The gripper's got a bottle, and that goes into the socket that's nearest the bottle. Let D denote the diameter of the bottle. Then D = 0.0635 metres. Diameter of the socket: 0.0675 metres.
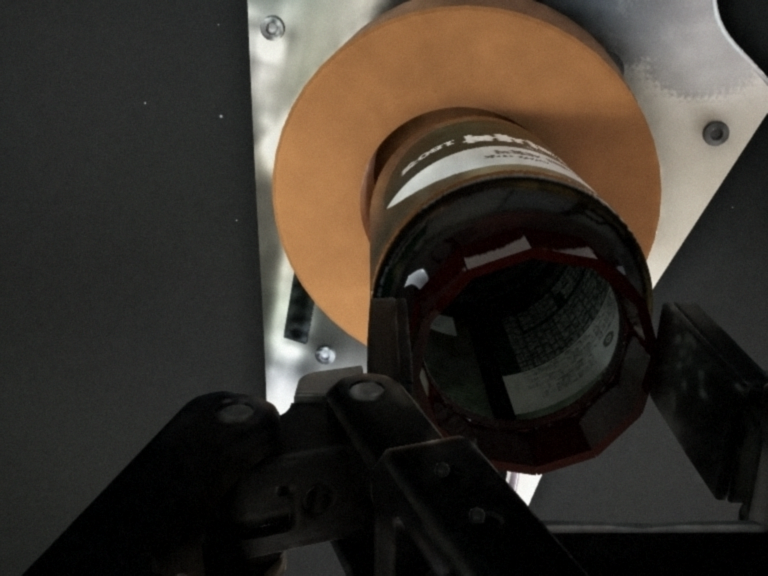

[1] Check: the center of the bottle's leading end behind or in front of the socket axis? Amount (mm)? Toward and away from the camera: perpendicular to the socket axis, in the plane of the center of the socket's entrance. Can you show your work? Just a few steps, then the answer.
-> Leading end at [468, 213], socket at [460, 208]
Gap along the axis ≈ 10.0 mm
Pushed straight in, it lands at [470, 202]
Its miss has a component of 6.6 px toward the viewer
Scale that way ≈ 2.85 px/mm
Offset = 6.6 / 2.85 = 2.3 mm
Final answer: In front, 2.3 mm
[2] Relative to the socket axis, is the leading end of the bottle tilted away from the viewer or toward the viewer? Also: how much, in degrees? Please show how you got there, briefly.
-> Leading end at [468, 213]
50 mm back along its center line: [490, 263]
If it were straight, that would be at [458, 280]
The difference has a component of 20.0 px toward the viewer
At about 3.42 px/mm, that's 20.0 / 3.42 = 5.8 mm
Its tail end leans asin(5.8 / 50) = 7° that way, so its leading end points away from the viewer
Final answer: Away, 7°
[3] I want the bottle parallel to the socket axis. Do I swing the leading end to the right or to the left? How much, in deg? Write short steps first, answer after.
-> Leading end at [468, 213]
50 mm back along its center line: [490, 263]
If it were straight, that would be at [458, 280]
The difference has a component of 28.2 px to the right
At about 3.79 px/mm, that's 28.2 / 3.79 = 7.4 mm
Its tail end leans asin(7.4 / 50) = 9° that way, so its leading end points to the left
Final answer: Right, 9°
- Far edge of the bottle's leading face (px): [455, 301]
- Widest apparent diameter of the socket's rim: 204 px
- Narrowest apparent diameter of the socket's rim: 190 px
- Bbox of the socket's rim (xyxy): [360, 107, 563, 298]
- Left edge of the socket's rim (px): [360, 192]
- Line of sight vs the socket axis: 21°
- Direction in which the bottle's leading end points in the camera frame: [-0.02, -0.35, 0.94]
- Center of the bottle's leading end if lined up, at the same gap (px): [458, 218]
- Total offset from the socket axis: 3.9 mm
